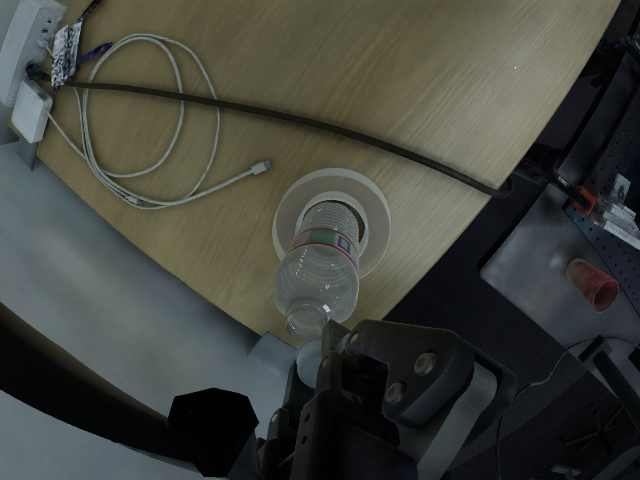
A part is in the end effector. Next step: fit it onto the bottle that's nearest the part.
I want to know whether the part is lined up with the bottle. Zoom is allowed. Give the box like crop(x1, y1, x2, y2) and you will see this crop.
crop(240, 250, 390, 400)
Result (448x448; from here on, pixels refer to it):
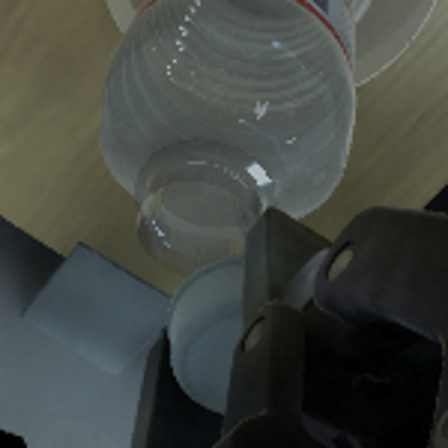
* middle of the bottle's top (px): [197, 233]
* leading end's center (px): [248, 321]
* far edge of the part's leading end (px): [236, 383]
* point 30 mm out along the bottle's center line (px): [172, 333]
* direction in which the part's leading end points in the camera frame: [-0.03, -0.25, 0.97]
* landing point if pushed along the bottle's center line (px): [262, 232]

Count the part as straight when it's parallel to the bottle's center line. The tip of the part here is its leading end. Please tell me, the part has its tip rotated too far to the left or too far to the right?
Too far to the left.

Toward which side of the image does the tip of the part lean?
Left

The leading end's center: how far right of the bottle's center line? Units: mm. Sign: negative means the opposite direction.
12.8

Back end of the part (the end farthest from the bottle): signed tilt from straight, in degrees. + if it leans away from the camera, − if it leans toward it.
-7.8°

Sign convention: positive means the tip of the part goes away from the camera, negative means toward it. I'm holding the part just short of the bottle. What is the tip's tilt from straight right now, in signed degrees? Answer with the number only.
7.8

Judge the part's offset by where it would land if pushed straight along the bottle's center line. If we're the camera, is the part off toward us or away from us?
toward us

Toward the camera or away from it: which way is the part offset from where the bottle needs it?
Toward
